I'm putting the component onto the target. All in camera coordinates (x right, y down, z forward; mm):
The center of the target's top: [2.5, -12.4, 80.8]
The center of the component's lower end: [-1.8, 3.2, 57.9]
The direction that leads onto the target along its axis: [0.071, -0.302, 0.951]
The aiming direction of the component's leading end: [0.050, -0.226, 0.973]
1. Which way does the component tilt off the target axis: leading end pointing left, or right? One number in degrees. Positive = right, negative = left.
-1.2

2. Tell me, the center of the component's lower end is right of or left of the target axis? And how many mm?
Left, 2 mm

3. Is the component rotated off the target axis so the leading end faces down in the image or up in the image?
Down

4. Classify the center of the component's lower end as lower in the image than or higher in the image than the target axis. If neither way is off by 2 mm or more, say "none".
Lower
